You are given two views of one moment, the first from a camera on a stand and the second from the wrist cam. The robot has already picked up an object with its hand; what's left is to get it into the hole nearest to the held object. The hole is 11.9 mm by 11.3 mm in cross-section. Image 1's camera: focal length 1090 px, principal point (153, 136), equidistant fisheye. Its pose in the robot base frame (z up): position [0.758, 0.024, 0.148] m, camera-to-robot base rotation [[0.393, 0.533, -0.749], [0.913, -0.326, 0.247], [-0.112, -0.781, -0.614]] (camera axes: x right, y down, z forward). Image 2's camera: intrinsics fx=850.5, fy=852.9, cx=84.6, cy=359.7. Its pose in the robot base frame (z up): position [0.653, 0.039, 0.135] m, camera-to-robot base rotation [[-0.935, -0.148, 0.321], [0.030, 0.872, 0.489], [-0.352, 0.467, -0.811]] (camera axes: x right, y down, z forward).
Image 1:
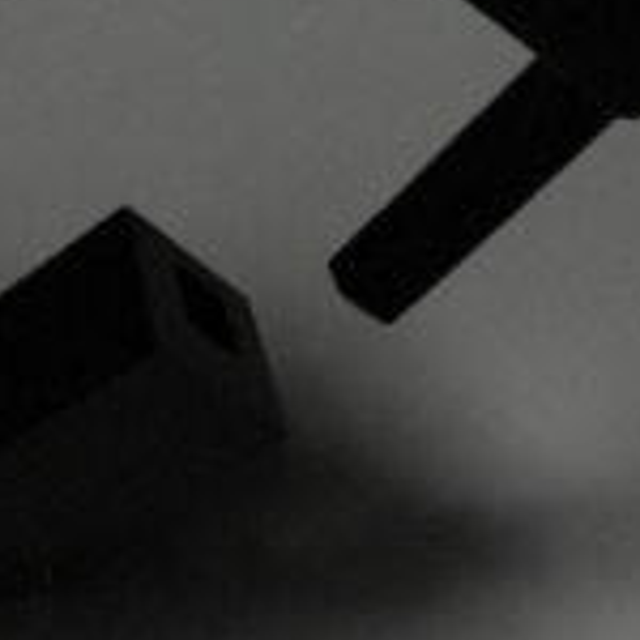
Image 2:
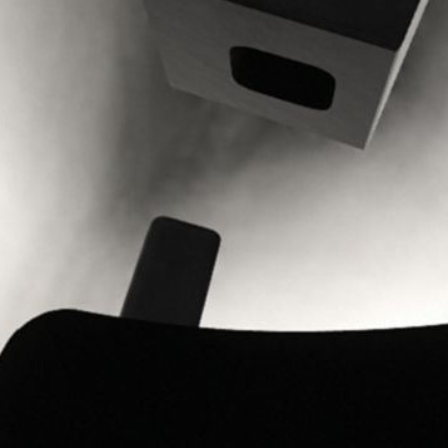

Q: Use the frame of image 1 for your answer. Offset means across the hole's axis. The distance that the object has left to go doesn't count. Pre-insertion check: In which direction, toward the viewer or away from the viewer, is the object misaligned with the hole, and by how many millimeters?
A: Away from the viewer, 3.2 mm
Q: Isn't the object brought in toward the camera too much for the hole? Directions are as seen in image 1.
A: No
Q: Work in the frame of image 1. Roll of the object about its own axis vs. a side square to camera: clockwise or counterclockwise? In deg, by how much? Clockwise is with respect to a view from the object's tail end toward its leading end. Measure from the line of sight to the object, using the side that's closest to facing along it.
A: 35.5° counterclockwise
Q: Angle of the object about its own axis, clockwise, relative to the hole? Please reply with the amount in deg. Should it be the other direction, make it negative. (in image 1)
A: 12.7
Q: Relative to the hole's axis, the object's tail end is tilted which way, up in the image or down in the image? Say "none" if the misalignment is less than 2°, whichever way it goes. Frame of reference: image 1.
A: Up
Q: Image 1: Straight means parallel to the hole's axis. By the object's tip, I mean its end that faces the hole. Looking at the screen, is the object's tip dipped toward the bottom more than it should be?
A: Yes
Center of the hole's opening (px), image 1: (207, 310)
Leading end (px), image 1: (355, 298)
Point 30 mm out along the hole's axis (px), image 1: (395, 182)
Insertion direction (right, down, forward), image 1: [-0.76, 0.57, 0.31]
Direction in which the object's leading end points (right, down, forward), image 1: [-0.66, 0.70, 0.27]
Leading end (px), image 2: (183, 232)
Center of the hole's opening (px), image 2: (281, 79)
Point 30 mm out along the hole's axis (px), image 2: (170, 348)
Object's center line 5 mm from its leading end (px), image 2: (171, 272)
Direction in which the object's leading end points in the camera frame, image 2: [0.29, -0.95, 0.11]
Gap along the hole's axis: 16.8 mm
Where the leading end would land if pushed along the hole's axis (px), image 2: (240, 95)
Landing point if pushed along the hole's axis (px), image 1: (252, 364)
